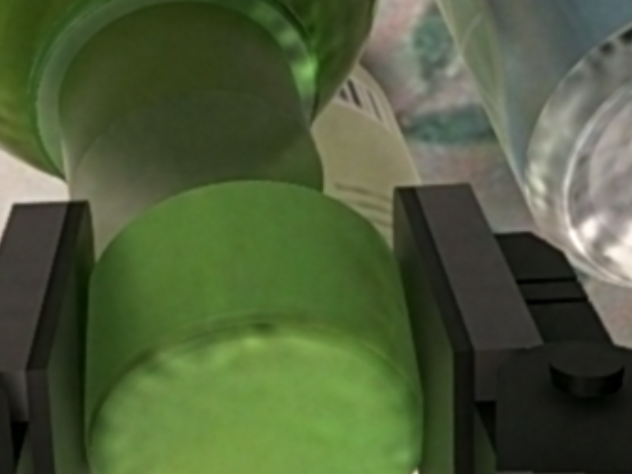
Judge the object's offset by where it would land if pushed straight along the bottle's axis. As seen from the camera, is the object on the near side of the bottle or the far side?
near
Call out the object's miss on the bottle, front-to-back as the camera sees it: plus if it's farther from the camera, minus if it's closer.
-1.6 mm
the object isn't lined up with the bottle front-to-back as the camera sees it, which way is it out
forward, toward the camera
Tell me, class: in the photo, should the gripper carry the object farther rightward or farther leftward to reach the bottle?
It should carry it farther leftward.
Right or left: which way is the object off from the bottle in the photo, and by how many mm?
Right, 2.0 mm
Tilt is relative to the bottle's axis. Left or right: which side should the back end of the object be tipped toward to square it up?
Right
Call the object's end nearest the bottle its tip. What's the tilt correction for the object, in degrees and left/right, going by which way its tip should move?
6° left
